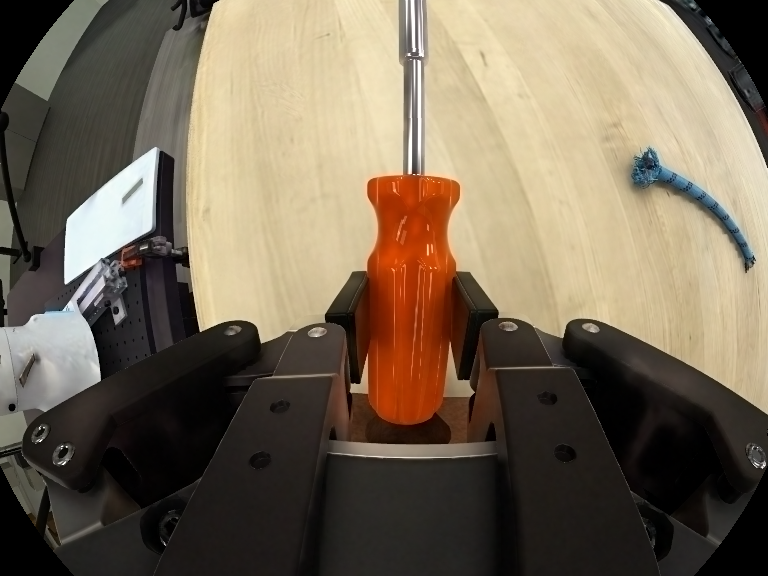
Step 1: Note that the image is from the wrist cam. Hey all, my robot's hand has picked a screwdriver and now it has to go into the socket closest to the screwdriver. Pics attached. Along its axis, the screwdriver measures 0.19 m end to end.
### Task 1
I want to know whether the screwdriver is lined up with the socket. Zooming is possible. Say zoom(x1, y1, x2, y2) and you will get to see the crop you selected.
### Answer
zoom(150, 110, 600, 560)
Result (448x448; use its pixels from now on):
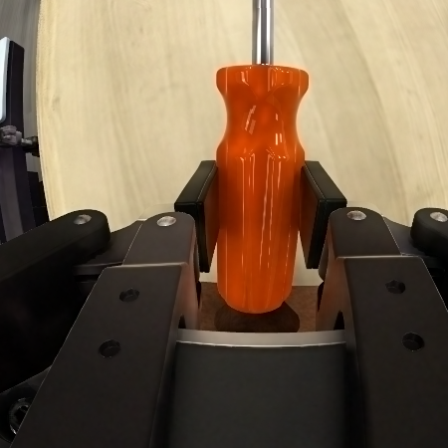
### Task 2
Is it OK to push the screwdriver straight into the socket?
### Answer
Not yet. Tilt the screwdriver's back end 2 degrees nearer to the camera, pivoting on its leading end. Shift the screwdriver 2 mm to the right and 6 mm nearer to the camera. Then push it straight in.
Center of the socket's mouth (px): [257, 320]
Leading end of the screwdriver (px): [253, 296]
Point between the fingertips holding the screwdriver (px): [259, 186]
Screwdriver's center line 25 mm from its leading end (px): [256, 242]
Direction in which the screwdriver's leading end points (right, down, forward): [-0.01, 0.96, 0.27]
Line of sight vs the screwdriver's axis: 51 degrees
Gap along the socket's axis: 8 mm
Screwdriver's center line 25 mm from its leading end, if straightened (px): [257, 244]
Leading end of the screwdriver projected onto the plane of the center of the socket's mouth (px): [252, 309]
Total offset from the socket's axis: 7 mm
